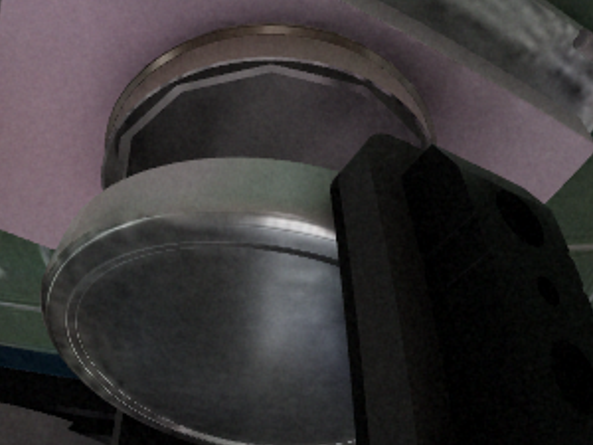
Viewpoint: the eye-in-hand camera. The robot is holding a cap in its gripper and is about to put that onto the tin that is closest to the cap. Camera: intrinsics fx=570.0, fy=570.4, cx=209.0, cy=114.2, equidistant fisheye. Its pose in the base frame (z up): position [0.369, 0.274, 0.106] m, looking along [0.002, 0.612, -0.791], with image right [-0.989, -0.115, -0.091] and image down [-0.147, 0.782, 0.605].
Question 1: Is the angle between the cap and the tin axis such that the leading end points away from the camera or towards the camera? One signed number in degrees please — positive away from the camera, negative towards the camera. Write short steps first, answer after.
If it were straight, the cap would be seen about 59° from end-on
It's seen about 55° from end-on
Its rear end leans 59 - 55 = 4° towards the camera, so its leading end points away from the camera
Final answer: 4
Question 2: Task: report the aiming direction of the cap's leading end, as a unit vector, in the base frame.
[-0.12, 0.04, -0.99]
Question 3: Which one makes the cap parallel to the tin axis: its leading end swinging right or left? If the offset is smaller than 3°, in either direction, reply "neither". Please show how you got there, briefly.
Leading end at (264, 326)
10 mm back along its center line: (254, 381)
If it were straight, that would be at (262, 384)
The difference has a component of 8.0 px left
At about 6.98 px/mm, that's 8.0 / 6.98 = 1.1 mm
Its rear end leans asin(1.1 / 10) = 6° that way, so its leading end points right
Final answer: left
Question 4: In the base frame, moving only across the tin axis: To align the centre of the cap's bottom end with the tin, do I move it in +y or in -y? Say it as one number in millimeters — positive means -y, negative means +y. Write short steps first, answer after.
Move right ≈ 0.3 mm, along [-0.99, -0.17, 0.00]
Move away from the camera ≈ 0.6 mm, along [-0.17, 0.99, 0.00]
y: 0.3 × -0.17 + 0.6 × 0.99 = 0.5 mm
Final answer: -0.5
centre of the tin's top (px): (269, 203)
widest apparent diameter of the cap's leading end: 429 px
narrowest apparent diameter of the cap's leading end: 260 px
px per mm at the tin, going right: 5.4
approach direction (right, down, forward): [0.09, -0.61, 0.79]
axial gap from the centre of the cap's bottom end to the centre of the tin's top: 27.1 mm
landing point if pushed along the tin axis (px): (268, 201)
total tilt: 7°
